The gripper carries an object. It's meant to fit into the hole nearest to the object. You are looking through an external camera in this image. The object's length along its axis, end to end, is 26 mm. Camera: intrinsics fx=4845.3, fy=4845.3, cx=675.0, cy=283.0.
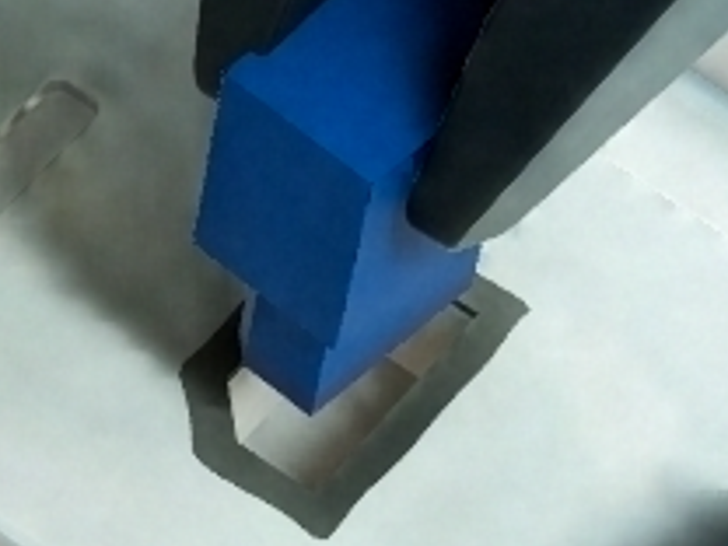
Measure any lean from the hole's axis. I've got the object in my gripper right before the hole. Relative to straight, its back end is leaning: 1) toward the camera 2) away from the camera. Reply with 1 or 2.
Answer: 2
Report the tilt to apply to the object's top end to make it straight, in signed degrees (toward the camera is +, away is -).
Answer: +7°
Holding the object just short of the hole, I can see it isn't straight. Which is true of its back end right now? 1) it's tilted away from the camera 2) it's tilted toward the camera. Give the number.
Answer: 1
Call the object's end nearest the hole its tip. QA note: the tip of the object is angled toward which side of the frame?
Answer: Left
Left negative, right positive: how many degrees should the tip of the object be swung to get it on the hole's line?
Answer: 3°
